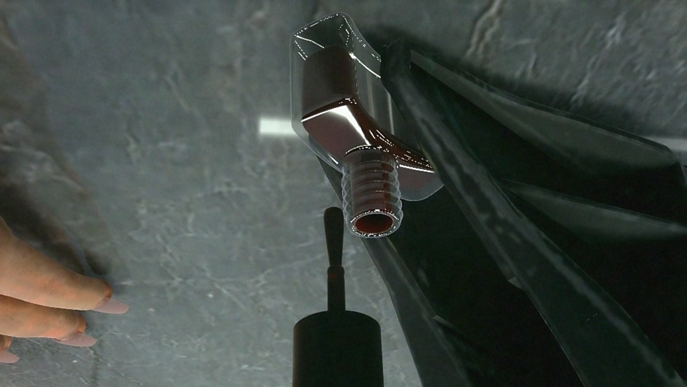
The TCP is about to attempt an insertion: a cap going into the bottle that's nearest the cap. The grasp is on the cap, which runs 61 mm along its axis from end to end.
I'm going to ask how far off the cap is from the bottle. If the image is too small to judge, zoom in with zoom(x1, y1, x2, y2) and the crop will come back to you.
zoom(240, 150, 470, 380)
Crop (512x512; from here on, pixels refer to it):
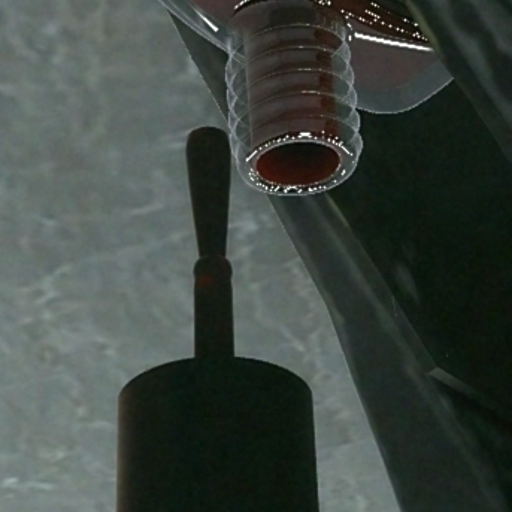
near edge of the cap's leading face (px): (206, 120)

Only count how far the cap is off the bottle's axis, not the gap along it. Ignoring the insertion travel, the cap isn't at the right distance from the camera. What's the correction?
Move it farther from the camera.

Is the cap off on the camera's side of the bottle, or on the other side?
the camera's side
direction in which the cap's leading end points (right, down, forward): [-0.02, -0.81, 0.59]
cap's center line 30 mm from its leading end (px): (214, 461)
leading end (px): (207, 133)
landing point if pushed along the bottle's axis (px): (207, 130)
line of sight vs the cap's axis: 55°
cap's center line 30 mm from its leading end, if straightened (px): (217, 467)
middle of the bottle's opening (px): (297, 164)

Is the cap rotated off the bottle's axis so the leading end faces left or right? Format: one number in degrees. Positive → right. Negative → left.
0
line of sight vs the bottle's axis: 59°
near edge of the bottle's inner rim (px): (297, 142)
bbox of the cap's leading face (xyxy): [185, 121, 230, 146]

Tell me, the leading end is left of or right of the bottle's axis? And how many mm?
left, 7.8 mm

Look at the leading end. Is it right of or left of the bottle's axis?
left

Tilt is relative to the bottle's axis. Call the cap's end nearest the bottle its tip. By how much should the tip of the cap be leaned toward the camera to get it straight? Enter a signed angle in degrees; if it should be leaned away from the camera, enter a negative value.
2°
